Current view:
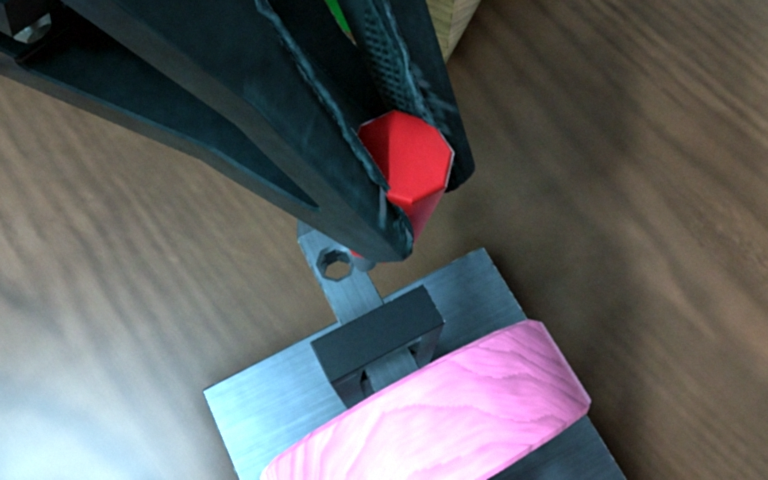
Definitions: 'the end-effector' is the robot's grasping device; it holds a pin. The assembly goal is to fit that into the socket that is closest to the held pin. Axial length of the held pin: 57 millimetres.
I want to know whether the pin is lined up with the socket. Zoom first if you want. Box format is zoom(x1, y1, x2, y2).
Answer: zoom(290, 230, 430, 370)
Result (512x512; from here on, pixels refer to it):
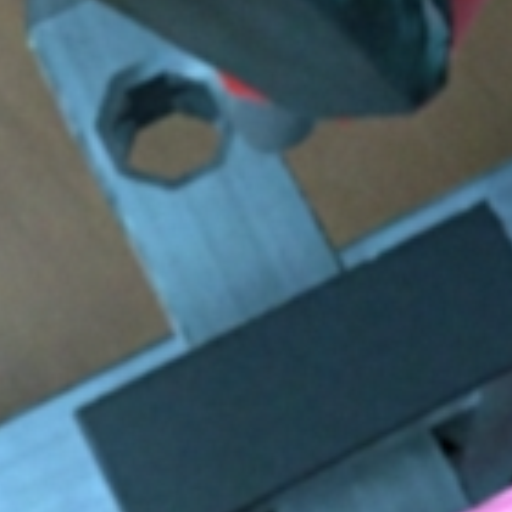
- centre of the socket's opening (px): (168, 120)
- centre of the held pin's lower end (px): (263, 136)
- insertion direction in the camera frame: [0.01, 0.34, 0.94]
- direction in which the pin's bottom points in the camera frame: [-0.14, 0.34, 0.93]
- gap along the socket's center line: 2.3 mm
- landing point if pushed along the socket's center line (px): (264, 147)
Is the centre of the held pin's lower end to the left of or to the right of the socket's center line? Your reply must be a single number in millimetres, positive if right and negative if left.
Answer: 5.8
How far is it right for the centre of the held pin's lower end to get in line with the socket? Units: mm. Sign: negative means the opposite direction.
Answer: -5.8
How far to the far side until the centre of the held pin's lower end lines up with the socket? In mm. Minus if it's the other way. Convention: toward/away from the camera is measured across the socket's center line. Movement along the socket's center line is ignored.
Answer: 3.1
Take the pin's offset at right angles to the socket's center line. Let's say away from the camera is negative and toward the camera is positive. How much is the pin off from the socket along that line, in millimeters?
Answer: +3.1 mm
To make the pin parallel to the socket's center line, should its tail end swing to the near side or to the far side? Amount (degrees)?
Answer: far side, 2°
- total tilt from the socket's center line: 9°
